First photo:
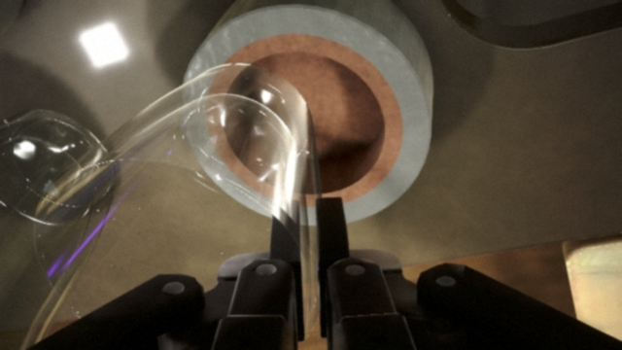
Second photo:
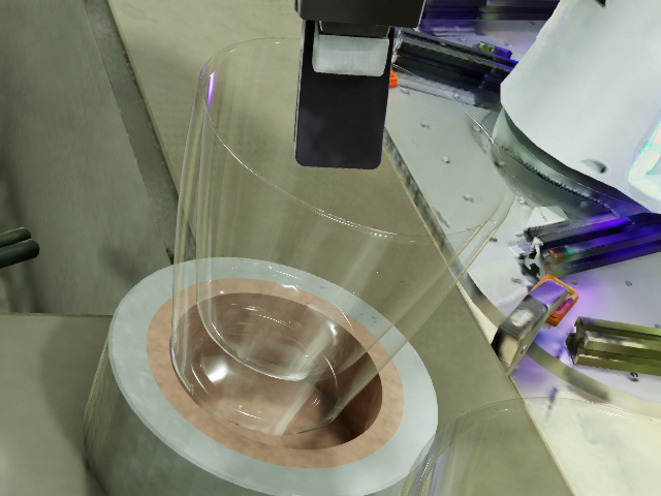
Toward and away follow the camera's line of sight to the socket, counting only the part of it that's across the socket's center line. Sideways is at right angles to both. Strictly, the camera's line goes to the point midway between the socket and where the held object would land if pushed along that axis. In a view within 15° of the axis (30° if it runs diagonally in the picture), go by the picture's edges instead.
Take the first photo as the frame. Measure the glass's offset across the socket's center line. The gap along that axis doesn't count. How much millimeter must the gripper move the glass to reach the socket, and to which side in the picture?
18.6 mm to the right
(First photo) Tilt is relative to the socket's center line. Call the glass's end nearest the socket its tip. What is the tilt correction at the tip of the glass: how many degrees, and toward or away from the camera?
2° away from the camera
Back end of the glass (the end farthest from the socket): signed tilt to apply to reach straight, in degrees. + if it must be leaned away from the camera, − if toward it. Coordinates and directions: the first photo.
-2°
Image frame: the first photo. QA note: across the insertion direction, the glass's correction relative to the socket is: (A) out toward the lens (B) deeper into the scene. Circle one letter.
B
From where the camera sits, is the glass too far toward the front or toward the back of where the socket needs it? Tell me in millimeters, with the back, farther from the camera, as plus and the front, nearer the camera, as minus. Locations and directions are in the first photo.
-0.7 mm
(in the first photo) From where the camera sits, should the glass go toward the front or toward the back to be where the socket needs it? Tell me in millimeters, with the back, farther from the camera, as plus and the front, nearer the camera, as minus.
+0.7 mm
